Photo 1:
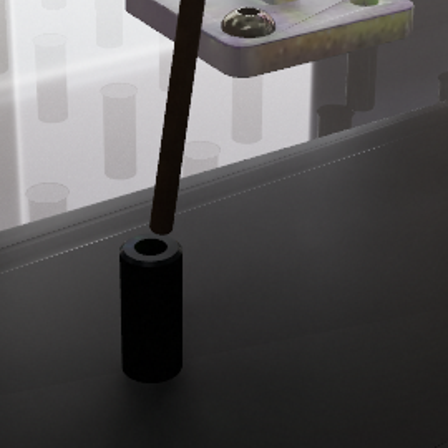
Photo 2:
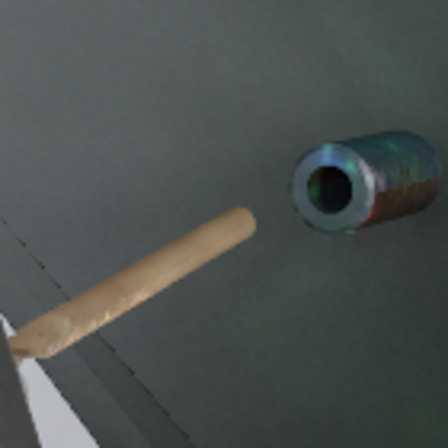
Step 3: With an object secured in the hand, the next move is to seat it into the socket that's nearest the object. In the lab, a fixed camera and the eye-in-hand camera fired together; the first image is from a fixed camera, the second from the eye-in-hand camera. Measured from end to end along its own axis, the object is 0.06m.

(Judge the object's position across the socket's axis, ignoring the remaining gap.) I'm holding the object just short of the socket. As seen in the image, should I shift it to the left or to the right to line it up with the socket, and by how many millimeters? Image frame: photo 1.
To the left, 1.0 mm
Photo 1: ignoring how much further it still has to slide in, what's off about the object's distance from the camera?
it's too close
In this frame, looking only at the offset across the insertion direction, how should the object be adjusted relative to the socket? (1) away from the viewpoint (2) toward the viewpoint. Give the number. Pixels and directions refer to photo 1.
1
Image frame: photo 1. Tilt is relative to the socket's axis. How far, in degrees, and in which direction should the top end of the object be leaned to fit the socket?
7° to the left
